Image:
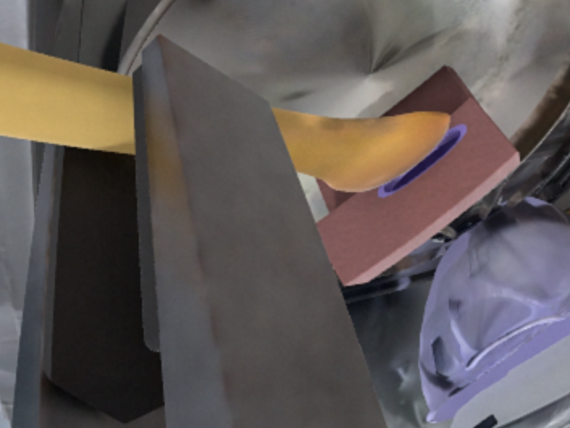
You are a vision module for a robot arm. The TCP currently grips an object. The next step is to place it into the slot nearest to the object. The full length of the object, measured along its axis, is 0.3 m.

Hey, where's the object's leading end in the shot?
(422, 156)
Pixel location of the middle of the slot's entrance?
(422, 161)
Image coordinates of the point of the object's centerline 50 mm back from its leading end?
(384, 152)
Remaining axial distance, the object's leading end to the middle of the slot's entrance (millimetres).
Hard to tell at this size: probably 0 to 13 mm. A closer look would help.
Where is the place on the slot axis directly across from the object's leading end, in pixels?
(420, 160)
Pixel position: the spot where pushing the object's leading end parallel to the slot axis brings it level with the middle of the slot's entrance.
(423, 157)
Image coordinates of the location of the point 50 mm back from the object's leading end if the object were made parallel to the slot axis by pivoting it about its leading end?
(391, 133)
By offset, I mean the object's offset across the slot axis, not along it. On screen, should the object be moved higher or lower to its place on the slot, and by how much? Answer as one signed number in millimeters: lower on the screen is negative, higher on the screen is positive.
-1.5 mm
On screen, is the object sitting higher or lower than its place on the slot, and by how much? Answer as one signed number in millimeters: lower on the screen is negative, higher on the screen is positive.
+1.5 mm
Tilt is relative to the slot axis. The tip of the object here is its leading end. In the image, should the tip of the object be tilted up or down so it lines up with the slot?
down
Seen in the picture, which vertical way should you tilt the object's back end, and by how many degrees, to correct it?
Up, 7°
